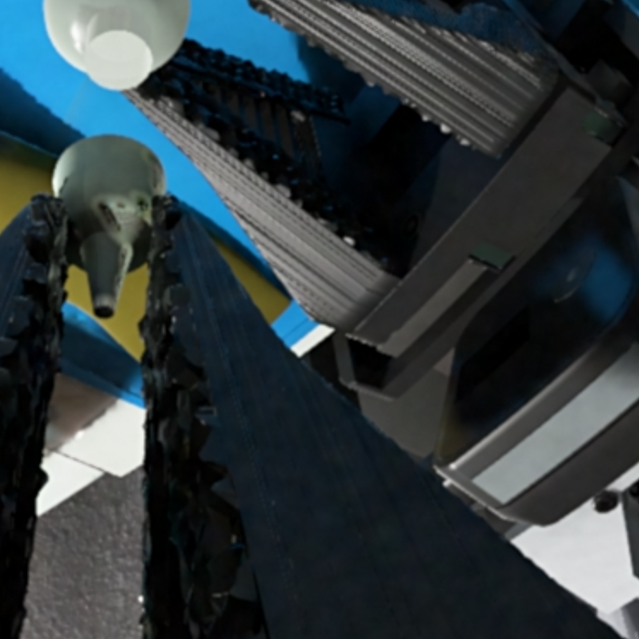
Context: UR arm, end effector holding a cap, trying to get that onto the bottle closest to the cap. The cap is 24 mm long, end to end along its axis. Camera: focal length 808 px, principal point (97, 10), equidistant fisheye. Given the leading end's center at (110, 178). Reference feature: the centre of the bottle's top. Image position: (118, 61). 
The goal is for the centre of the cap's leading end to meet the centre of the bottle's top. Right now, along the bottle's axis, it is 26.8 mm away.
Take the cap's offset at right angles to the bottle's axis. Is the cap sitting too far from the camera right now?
Yes
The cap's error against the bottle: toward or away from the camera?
Away
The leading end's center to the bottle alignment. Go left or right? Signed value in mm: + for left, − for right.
-0.3
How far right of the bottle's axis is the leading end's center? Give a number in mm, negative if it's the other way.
-0.3
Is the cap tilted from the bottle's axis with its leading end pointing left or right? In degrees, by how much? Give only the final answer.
0.1° right
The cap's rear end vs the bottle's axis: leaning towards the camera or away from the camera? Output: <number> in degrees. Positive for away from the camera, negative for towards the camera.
0.9
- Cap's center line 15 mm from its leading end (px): (105, 257)
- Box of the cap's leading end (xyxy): [54, 133, 166, 220]
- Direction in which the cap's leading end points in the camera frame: [0.05, -0.45, 0.89]
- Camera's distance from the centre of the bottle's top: 12.9 cm
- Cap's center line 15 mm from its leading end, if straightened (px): (106, 255)
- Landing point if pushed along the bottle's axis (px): (115, 76)
